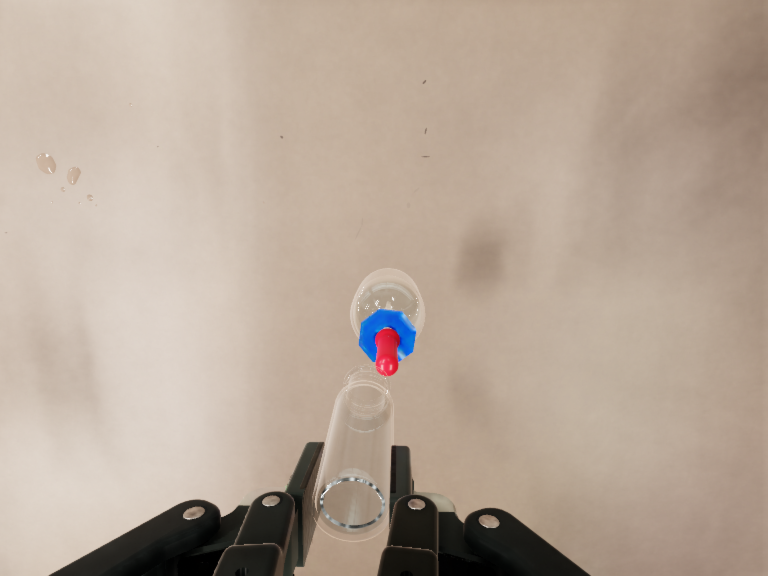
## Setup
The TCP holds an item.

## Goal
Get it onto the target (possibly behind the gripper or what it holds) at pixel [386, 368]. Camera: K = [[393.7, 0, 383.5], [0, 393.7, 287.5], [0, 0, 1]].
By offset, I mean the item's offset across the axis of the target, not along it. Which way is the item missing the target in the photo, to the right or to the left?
It's missing it to the left.
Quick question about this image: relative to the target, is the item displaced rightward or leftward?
It's displaced leftward.
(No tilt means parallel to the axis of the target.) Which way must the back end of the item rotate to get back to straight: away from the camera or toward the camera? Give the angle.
Toward the camera, 5.6°
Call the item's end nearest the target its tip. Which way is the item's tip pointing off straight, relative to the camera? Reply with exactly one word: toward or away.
toward
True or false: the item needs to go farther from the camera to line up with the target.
False
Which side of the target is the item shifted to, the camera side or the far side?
The far side, 1.6 mm.
